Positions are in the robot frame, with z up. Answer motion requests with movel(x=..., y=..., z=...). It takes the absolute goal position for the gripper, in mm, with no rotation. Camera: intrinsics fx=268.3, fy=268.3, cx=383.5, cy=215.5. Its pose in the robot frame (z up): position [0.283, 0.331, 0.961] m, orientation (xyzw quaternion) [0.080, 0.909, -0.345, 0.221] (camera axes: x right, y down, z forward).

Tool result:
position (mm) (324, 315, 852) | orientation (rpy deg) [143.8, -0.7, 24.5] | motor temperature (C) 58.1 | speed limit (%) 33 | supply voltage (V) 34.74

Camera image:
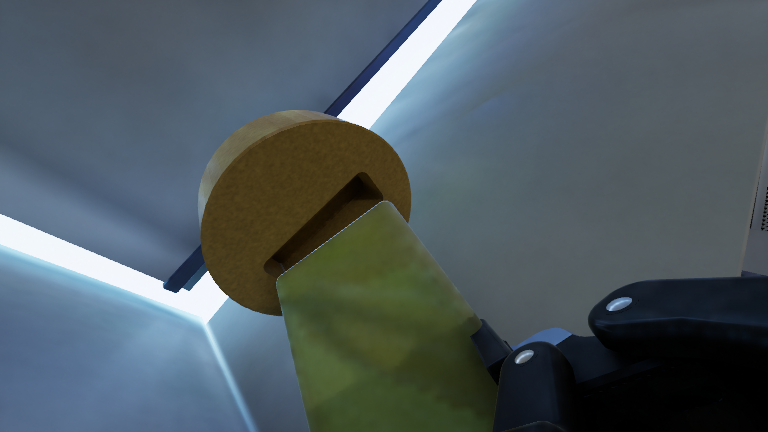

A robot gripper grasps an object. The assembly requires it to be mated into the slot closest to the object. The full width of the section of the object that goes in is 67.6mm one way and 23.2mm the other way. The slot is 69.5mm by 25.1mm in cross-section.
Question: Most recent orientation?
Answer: [143.8, -0.7, 24.5]
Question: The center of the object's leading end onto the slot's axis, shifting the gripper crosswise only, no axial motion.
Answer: movel(x=323, y=314, z=857)
